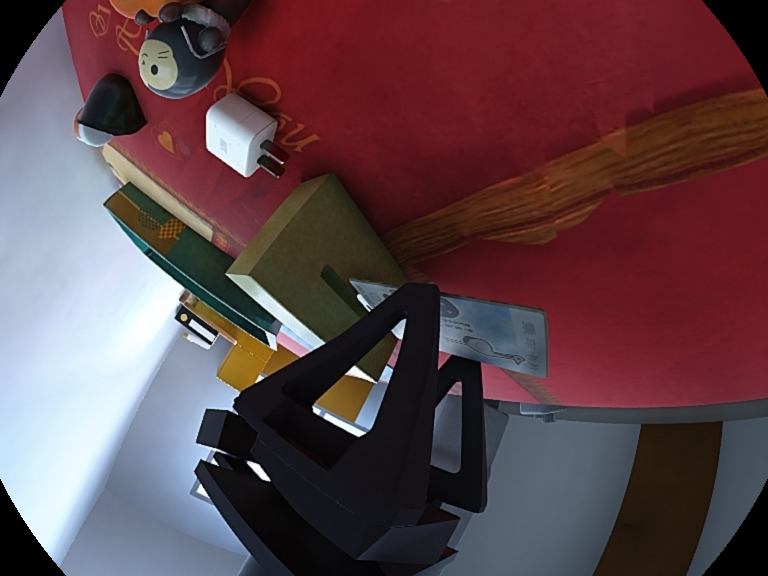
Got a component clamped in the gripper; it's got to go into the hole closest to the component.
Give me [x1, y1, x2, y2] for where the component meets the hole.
[230, 196, 610, 576]
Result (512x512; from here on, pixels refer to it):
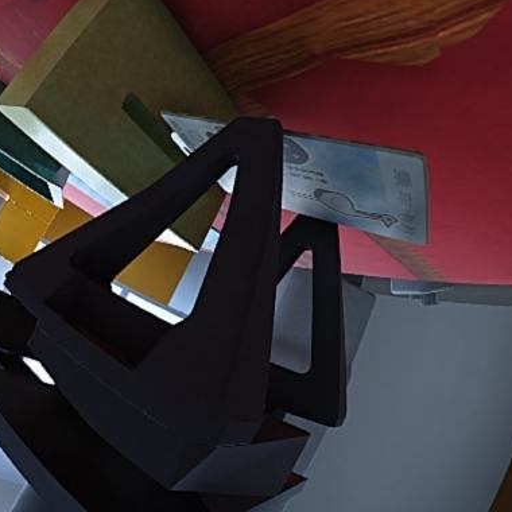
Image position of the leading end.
(184, 151)
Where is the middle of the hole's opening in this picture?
(172, 148)
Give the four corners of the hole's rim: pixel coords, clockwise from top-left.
(130, 89), (212, 180), (205, 194), (119, 106)
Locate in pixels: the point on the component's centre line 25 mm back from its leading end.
(233, 163)
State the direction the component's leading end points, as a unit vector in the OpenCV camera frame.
[-0.74, -0.13, 0.66]
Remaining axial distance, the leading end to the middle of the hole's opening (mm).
1.1 mm
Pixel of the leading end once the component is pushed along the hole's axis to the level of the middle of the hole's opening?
(182, 151)
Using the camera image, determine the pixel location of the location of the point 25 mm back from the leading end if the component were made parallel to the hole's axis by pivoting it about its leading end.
(234, 159)
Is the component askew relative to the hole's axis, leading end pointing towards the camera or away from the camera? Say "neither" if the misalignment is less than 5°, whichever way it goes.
neither
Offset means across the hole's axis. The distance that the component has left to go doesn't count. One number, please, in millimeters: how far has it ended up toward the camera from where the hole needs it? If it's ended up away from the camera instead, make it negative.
-6.5 mm
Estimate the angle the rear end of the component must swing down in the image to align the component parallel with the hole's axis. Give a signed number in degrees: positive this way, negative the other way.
-4
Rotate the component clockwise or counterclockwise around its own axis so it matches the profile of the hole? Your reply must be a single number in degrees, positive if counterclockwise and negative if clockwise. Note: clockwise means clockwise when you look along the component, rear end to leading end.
1
